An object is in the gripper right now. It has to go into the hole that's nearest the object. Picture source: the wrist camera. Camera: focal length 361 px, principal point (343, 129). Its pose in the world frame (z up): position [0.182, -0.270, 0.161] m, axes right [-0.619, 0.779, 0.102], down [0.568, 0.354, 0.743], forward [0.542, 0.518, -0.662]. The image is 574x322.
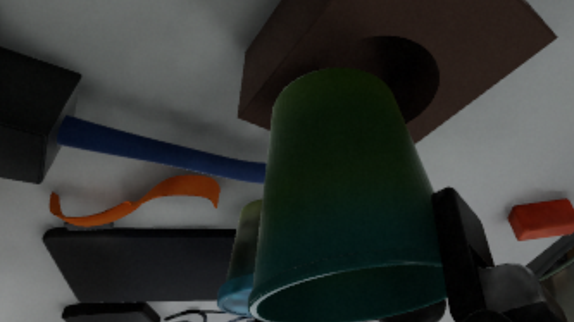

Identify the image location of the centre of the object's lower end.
(333, 110)
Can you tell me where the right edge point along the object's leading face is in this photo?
(392, 98)
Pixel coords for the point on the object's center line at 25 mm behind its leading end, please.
(341, 158)
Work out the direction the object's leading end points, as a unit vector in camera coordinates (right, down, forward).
[-0.13, -0.78, 0.61]
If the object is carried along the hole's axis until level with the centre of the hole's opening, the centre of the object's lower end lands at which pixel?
(332, 95)
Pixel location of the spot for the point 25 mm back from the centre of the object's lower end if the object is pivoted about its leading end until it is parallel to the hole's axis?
(339, 156)
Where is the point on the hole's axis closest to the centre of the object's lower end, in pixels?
(378, 105)
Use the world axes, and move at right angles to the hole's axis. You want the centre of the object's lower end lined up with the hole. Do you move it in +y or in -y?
+y
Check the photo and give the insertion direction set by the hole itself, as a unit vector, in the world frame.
[0.00, 0.00, -1.00]
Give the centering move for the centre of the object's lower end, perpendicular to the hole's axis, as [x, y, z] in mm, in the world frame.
[-12.8, 14.6, 0.0]
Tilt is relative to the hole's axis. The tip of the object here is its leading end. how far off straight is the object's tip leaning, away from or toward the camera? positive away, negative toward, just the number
-4°
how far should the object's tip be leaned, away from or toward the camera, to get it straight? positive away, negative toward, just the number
+4°
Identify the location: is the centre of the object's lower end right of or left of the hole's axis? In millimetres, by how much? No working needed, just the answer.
19.3 mm left
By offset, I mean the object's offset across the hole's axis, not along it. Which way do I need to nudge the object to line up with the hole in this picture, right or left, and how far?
Right, 19.3 mm
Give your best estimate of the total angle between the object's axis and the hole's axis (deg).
4
